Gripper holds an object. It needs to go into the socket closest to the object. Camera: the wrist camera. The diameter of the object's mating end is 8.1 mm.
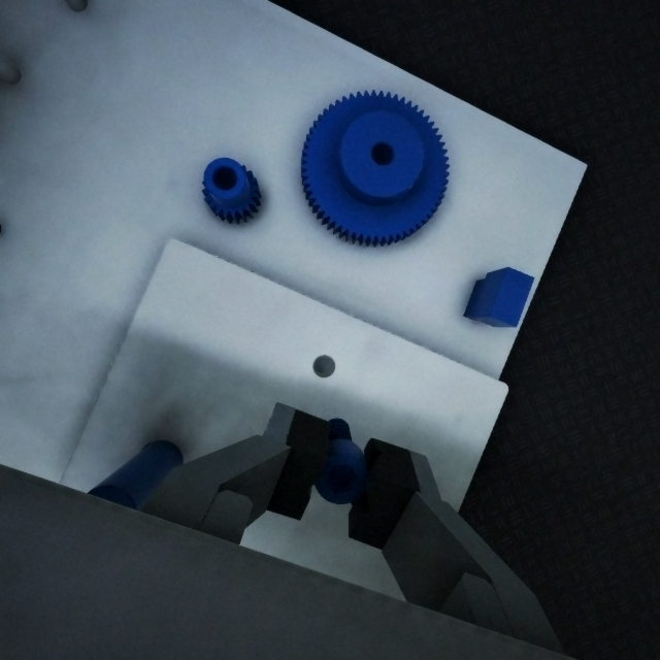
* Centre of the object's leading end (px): [336, 429]
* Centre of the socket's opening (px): [324, 366]
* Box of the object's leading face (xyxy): [323, 417, 349, 442]
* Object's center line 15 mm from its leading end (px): [338, 452]
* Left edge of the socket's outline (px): [313, 366]
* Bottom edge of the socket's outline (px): [324, 377]
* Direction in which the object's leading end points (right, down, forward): [-0.02, -0.11, 0.99]
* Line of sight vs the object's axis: 23°
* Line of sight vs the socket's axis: 8°
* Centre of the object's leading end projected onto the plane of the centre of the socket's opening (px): [328, 406]
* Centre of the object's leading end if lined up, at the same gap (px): [331, 378]
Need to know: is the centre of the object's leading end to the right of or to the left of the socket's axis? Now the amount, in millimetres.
1.7 mm right
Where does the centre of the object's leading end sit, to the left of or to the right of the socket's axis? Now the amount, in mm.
1.7 mm right
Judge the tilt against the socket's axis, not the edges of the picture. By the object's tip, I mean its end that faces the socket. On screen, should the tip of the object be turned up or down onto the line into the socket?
down
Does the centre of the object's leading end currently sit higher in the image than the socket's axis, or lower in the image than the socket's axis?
Lower
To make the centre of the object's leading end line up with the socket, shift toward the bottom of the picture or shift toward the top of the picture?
Up
